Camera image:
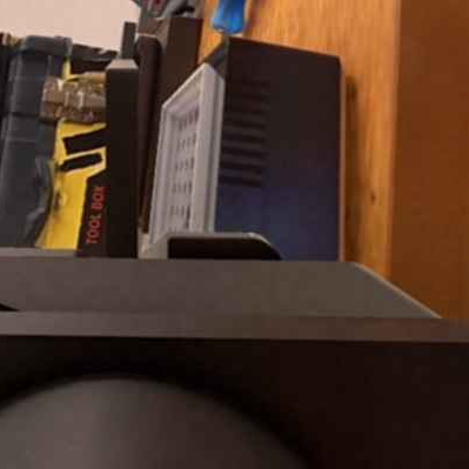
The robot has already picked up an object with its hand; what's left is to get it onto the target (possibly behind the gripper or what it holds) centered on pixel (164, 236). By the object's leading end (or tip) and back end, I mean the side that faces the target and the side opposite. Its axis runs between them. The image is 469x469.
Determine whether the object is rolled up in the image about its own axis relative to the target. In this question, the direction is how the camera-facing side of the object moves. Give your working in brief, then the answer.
Across its leading end, its midline runs from (134, 389) to (135, 62)
Matched to the target, that would run from (135, 424) to (134, 69)
So it's rolled about 19° down in the image
=> No
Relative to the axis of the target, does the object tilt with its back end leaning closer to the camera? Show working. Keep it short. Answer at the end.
If it were straight, the object would be seen about 82° from end-on
It's seen about 89° from end-on
Its back end leans 89 - 82 = 7° farther from the camera, so its leading end points closer to the camera
=> No
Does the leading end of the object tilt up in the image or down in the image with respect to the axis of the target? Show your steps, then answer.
Leading end at (135, 232)
10 mm back along its center line: (110, 231)
If it were straight, that would be at (110, 229)
The difference has a component of 2.9 px down in the image
At about 2.56 px/mm, that's 2.9 / 2.56 = 1.1 mm
Its back end leans asin(1.1 / 10) = 6° that way, so its leading end points up in the image
=> Up
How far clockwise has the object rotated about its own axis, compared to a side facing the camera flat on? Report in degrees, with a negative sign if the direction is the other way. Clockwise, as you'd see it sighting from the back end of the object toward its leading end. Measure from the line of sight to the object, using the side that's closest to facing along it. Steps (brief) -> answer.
Across its leading end, its midline runs from (134, 389) to (135, 62)
Square to the camera, that would run from (135, 430) to (134, 72)
So it's rolled about 23° clockwise
=> 23
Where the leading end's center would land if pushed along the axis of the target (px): (166, 236)
